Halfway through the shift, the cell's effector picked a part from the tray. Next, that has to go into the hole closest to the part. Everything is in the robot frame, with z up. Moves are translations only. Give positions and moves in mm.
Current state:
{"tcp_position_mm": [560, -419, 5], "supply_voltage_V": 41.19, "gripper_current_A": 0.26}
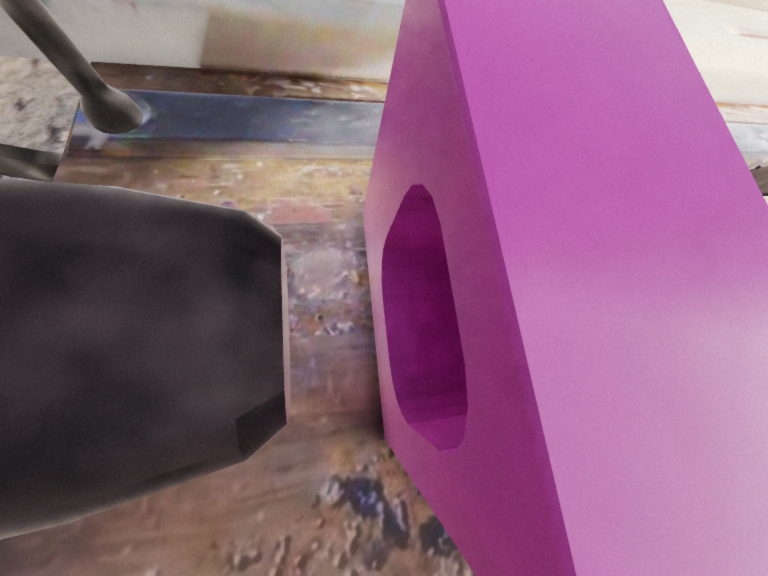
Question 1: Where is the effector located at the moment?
[560, -419, 5]
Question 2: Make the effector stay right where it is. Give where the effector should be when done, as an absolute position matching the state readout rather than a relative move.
[560, -419, 5]
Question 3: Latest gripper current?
0.26 A
